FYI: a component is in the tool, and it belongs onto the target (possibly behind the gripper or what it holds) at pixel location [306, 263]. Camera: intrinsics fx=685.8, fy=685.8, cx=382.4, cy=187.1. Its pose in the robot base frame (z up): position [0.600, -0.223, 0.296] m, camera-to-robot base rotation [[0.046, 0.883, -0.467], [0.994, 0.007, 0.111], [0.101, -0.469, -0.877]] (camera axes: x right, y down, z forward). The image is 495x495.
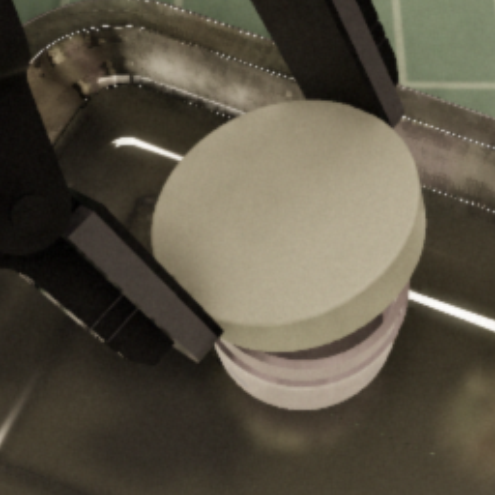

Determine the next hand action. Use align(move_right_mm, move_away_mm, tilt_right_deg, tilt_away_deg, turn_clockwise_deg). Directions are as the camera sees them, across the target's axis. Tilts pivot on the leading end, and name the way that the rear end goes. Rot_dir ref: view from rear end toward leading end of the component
align(1.7, -3.6, 14, -10, 0)

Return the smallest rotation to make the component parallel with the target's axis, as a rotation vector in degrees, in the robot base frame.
[-14, 9, 0]

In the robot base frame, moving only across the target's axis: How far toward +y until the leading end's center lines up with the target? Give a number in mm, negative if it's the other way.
+1.7

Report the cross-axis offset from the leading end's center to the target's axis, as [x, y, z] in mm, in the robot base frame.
[3.6, 1.7, 0.0]

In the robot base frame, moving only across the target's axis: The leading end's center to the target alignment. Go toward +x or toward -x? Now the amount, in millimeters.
3.6 mm +x

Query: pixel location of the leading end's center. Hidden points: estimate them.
(297, 231)

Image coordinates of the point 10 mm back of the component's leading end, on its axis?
(285, 202)

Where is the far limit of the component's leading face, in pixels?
(302, 134)

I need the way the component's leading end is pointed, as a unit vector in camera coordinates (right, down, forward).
[0.15, 0.59, 0.79]

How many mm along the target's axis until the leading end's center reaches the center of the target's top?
8.7 mm

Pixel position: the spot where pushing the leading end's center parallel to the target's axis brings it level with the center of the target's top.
(298, 247)

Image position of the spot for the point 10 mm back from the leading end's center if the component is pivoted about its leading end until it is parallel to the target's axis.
(297, 209)
